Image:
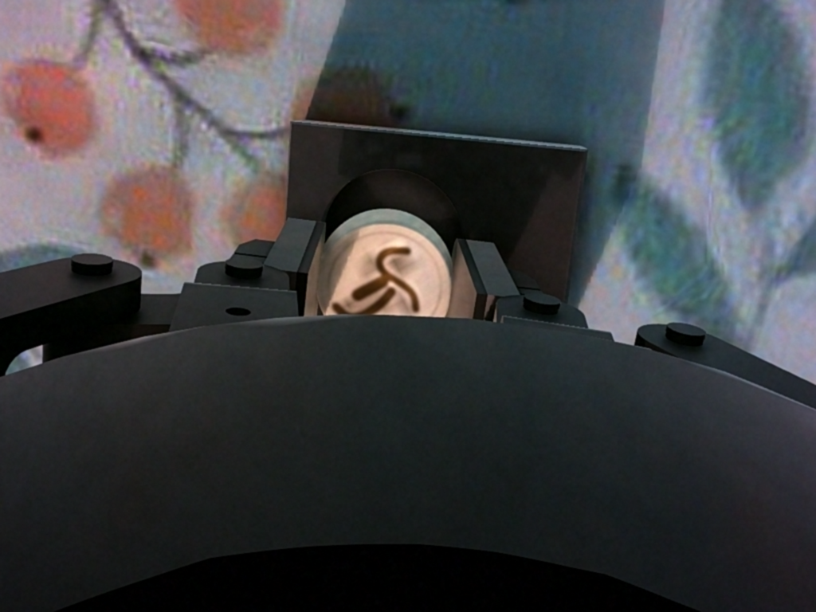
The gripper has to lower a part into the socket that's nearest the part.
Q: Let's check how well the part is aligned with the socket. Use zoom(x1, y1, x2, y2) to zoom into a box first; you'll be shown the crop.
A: zoom(200, 80, 510, 390)
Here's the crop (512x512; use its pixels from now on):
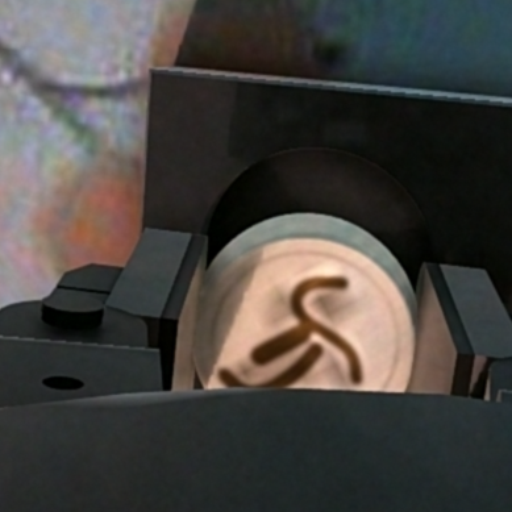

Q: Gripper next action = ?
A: Swing the part's rear end 6° left and 5° toward the top of the picture, pivoting on its leading end. Shift the part 5 mm toward the top of the picture. Then push it straight in.

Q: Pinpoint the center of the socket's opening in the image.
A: (314, 268)

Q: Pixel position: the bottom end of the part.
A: (305, 317)

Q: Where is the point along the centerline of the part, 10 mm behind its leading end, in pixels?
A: (305, 342)

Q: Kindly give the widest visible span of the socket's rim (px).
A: 241

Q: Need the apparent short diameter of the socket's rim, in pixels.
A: 235

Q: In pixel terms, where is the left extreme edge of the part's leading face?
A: (196, 319)

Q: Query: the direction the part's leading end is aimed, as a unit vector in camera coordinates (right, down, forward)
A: [-0.02, -0.30, 0.95]

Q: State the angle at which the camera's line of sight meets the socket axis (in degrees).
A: 10

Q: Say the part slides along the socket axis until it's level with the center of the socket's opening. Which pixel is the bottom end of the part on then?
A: (309, 311)
